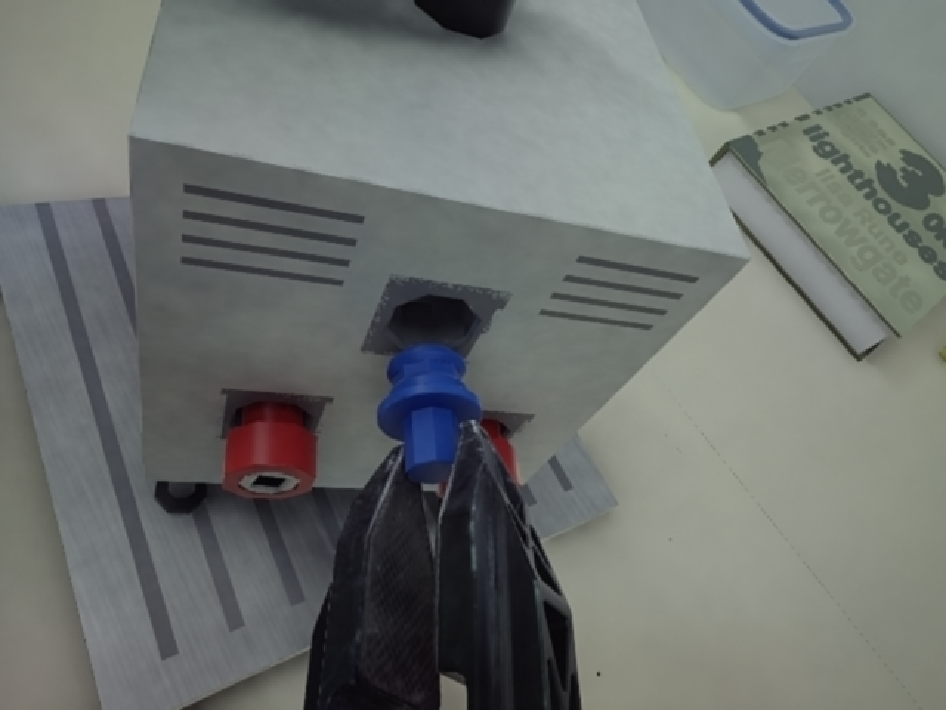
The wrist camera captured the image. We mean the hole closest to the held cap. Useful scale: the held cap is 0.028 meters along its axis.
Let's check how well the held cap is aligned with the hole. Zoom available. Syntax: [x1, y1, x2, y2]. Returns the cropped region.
[310, 240, 560, 490]
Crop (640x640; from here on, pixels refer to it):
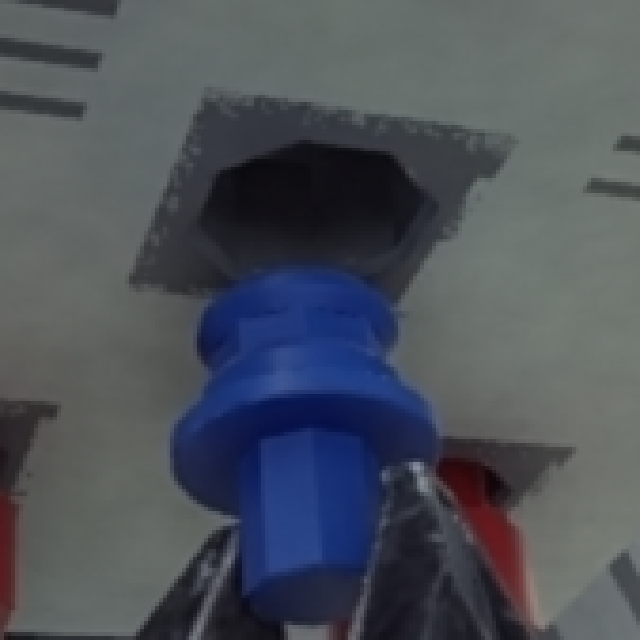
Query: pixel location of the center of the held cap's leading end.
(295, 312)
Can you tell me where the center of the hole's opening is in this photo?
(310, 217)
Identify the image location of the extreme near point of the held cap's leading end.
(289, 257)
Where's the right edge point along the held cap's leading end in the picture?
(390, 304)
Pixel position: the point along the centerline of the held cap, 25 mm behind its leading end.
(315, 564)
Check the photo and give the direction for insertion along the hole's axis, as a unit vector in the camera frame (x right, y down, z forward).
[-0.11, -0.83, 0.55]
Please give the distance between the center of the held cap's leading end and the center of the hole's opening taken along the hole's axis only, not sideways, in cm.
0.4 cm
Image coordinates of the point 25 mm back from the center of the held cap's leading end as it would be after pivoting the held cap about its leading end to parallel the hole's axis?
(318, 566)
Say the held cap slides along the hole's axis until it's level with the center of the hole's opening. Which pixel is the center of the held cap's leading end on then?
(292, 276)
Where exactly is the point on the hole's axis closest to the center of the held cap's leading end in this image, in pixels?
(314, 254)
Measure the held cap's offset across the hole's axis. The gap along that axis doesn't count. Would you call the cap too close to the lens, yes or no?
No
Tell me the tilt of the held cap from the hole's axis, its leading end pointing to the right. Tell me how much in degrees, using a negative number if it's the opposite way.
1
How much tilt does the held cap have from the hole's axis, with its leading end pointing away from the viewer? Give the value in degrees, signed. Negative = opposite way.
1
